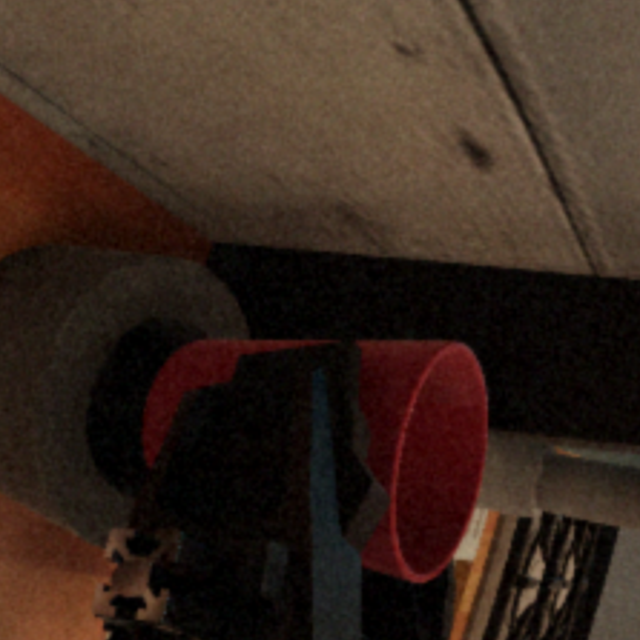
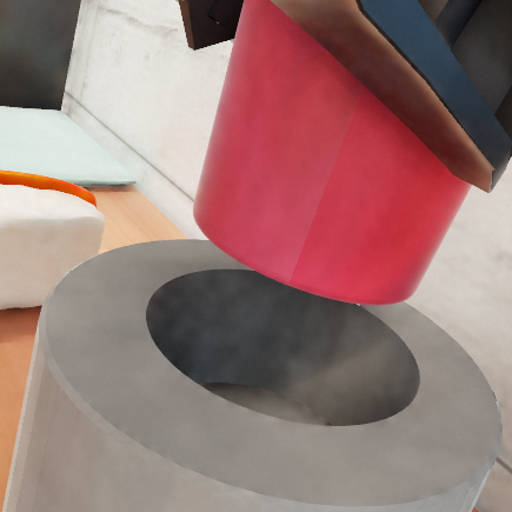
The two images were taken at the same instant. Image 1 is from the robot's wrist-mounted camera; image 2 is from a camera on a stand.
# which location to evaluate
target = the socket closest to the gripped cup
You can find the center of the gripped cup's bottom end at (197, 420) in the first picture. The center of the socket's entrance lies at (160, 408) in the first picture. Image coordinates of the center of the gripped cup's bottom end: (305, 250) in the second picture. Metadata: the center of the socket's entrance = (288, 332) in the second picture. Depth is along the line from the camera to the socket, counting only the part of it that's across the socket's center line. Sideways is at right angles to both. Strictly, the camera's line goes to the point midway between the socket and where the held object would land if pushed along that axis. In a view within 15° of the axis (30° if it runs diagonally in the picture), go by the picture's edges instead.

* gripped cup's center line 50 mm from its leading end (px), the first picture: (421, 459)
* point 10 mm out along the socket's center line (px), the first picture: (193, 418)
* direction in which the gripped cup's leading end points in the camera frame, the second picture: [-0.36, 0.91, 0.22]
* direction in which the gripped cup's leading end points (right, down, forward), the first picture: [-0.82, -0.02, 0.58]
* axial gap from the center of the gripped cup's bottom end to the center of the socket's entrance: 13 mm
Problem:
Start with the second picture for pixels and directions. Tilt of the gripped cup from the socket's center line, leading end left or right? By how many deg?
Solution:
left, 3.2°
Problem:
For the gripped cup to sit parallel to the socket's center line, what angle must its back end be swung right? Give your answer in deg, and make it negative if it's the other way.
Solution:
-3.2
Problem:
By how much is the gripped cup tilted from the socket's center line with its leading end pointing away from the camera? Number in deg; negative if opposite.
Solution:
-2.4
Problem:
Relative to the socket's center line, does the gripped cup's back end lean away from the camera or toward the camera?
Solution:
away
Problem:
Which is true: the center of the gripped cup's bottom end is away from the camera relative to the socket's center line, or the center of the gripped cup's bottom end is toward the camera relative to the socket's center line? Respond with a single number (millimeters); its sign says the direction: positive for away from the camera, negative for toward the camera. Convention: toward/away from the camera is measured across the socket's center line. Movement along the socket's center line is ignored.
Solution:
+1
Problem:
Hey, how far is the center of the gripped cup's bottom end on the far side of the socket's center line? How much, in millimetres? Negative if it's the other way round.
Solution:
+1
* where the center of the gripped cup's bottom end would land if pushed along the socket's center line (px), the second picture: (280, 326)
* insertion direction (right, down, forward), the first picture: [-0.79, -0.08, 0.61]
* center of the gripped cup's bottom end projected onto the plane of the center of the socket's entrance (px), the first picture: (154, 407)
